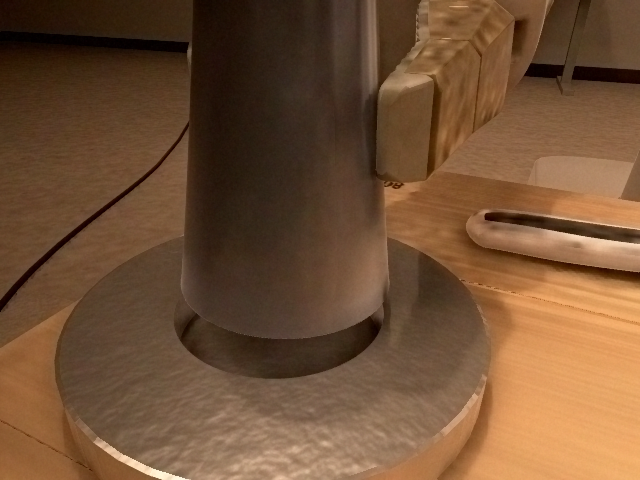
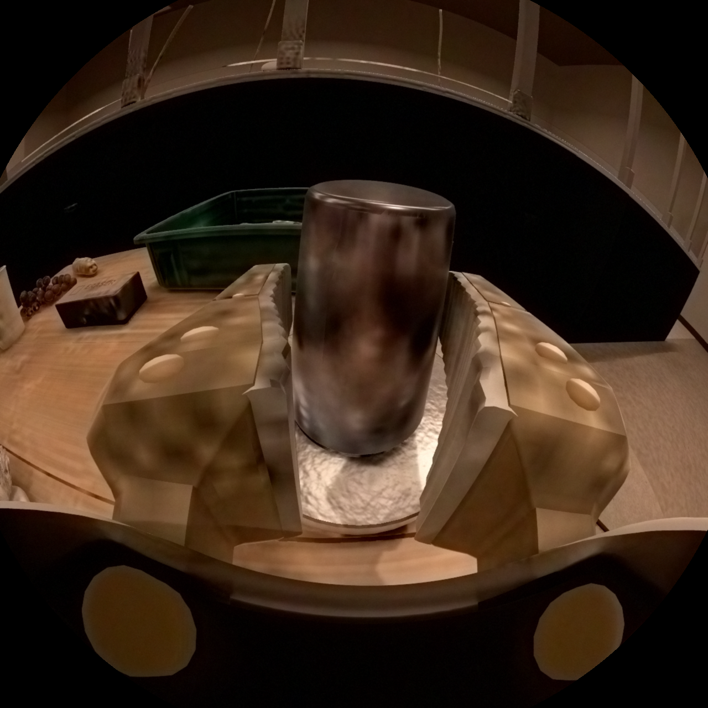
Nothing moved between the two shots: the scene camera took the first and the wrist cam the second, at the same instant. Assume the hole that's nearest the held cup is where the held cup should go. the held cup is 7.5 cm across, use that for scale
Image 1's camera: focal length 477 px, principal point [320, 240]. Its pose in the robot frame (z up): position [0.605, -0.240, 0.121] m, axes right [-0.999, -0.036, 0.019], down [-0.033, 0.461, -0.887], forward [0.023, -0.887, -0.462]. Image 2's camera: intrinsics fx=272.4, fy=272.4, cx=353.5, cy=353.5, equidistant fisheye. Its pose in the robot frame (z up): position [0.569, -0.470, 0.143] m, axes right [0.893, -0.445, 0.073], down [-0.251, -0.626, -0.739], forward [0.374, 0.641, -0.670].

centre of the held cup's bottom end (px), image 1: [286, 275]
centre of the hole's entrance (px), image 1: [280, 304]
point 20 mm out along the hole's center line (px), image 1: [279, 257]
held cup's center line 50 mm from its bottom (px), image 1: [287, 141]
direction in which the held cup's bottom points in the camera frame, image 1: [-0.04, 0.90, 0.44]
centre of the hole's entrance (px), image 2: [356, 398]
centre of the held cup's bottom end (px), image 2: [357, 393]
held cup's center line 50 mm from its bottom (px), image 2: [366, 318]
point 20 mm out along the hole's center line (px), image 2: [359, 375]
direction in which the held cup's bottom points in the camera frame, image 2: [-0.07, 0.72, 0.69]
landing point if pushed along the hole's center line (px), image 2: [356, 404]
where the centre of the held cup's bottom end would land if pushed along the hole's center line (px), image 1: [286, 299]
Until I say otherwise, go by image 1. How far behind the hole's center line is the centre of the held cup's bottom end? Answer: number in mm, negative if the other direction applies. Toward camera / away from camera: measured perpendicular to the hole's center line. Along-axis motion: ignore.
+3
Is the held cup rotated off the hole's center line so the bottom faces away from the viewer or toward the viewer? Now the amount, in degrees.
toward, 1.0°
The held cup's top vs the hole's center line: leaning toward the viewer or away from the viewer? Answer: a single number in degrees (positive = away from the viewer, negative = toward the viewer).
+1.0
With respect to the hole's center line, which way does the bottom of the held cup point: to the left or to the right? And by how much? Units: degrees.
left, 1.1°
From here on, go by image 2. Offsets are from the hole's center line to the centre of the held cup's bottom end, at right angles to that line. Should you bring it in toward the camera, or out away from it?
Out away from it
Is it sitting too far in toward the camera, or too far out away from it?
Too far in toward the camera
